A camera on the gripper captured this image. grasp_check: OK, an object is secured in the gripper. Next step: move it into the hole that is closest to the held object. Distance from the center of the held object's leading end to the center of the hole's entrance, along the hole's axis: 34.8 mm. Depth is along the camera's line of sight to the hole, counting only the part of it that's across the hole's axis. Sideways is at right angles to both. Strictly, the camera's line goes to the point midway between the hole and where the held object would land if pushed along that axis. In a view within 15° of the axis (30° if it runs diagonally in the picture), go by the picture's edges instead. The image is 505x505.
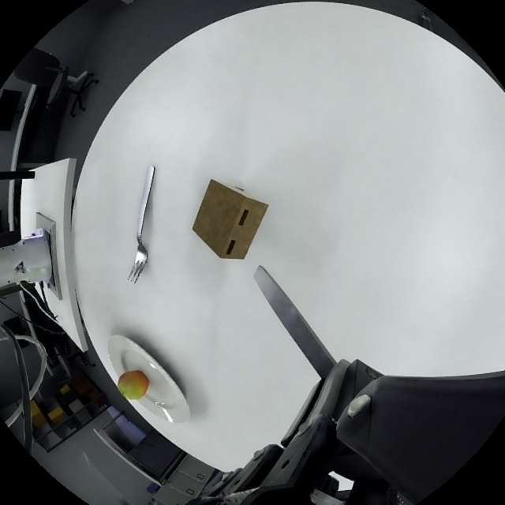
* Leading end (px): (257, 271)
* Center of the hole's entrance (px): (230, 247)
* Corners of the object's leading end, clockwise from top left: (259, 264), (262, 265), (256, 277), (252, 276)
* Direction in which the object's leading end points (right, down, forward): [-0.34, -0.43, 0.84]
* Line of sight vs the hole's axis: 47.3°
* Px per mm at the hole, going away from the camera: 0.8
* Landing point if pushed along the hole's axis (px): (230, 247)
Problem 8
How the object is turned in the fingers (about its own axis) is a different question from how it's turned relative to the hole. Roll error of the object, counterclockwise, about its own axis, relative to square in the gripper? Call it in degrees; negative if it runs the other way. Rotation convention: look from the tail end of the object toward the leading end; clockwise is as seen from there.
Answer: -0.3
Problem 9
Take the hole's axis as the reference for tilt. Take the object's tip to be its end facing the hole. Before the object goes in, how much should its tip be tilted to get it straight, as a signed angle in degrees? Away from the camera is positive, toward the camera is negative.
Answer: -20.0°
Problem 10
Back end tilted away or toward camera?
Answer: toward
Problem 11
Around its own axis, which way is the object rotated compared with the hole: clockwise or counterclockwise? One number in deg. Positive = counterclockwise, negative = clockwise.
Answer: -3.8
